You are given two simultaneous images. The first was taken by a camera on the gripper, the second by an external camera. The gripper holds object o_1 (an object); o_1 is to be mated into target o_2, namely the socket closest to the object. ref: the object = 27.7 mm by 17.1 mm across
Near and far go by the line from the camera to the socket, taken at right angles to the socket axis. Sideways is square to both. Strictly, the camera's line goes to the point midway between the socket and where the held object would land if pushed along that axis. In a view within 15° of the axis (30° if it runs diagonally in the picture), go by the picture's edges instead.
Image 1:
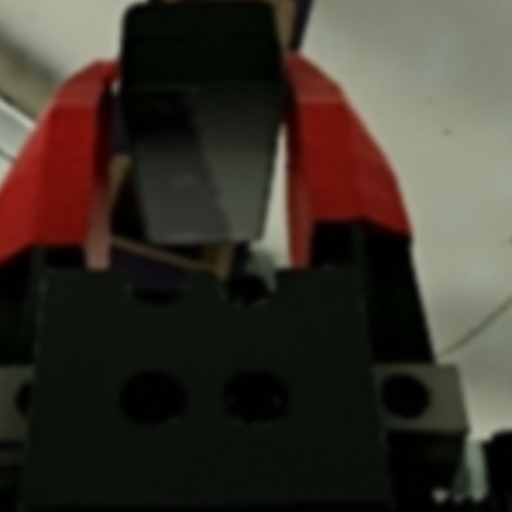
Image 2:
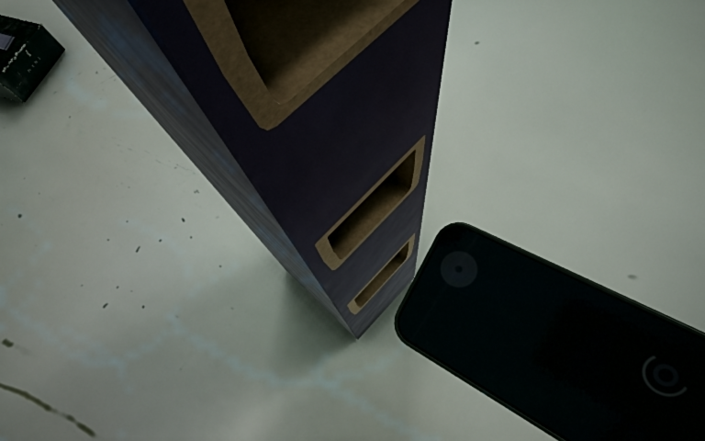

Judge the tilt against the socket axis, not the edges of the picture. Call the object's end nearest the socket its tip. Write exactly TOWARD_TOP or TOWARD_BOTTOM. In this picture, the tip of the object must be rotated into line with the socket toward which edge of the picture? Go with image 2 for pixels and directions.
TOWARD_TOP

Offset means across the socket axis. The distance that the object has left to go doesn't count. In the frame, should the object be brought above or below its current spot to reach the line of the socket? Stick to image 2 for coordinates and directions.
Above

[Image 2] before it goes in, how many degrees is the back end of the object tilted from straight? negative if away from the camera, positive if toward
+4.2°

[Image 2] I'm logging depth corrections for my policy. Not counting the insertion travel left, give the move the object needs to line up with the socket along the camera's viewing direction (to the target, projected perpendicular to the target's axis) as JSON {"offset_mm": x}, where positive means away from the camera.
{"offset_mm": 7.6}
